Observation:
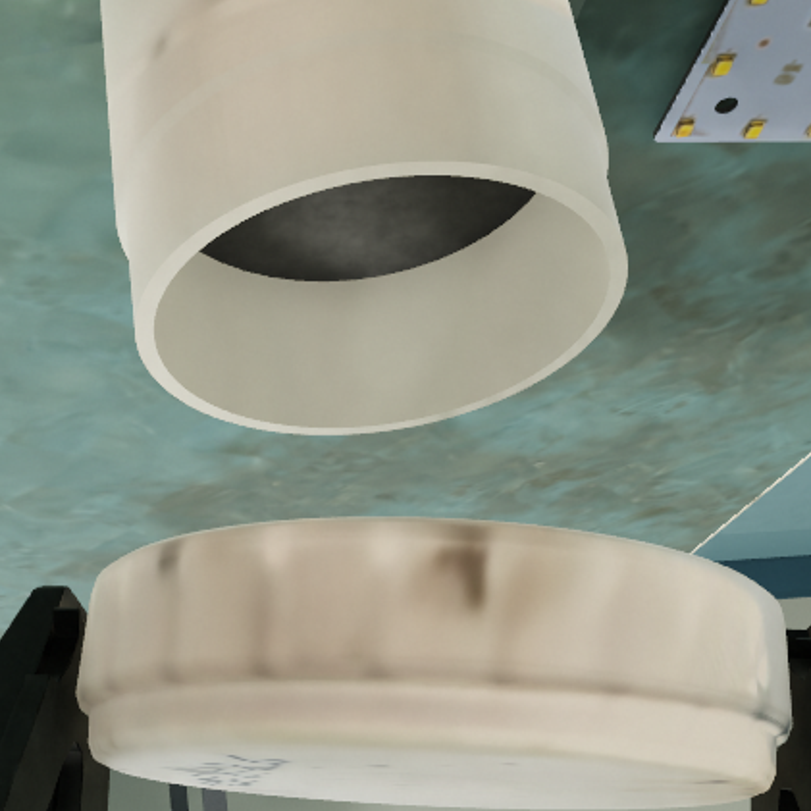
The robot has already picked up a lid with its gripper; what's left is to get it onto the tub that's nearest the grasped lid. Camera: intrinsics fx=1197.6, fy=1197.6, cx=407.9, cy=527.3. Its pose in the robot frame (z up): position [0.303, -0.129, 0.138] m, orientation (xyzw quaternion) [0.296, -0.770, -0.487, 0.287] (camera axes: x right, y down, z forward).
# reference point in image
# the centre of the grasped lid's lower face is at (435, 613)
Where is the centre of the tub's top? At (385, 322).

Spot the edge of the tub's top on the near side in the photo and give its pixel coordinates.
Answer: (358, 166)

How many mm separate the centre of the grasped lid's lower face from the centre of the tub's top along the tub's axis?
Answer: 34.9 mm

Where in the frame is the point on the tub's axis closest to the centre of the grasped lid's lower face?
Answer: (437, 628)

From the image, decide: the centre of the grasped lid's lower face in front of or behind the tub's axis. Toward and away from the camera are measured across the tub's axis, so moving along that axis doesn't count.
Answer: In front

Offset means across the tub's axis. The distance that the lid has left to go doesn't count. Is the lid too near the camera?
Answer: Yes

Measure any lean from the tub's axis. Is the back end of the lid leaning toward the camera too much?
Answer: No

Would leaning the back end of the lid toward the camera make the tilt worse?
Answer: No

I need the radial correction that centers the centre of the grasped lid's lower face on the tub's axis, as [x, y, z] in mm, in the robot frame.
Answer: [-4.1, 3.2, 0.0]

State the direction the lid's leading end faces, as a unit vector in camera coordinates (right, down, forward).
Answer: [0.05, -0.96, 0.29]

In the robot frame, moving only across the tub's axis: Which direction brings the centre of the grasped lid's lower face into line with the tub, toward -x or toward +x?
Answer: -x

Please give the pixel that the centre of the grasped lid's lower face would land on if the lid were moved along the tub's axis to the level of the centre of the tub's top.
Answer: (381, 297)

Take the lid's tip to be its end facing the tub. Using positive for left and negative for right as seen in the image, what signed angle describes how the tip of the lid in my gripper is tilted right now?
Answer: -12°

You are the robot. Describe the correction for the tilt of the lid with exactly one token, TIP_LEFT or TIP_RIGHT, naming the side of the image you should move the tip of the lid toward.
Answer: TIP_LEFT

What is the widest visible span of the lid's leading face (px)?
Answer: 688 px

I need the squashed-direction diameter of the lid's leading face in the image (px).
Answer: 158 px

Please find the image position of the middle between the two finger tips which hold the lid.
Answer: (434, 636)

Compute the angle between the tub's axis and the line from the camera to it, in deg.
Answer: 59°

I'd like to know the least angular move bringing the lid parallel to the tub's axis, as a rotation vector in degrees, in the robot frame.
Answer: [12, -4, 0]

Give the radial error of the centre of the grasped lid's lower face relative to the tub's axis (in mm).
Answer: 5.2 mm
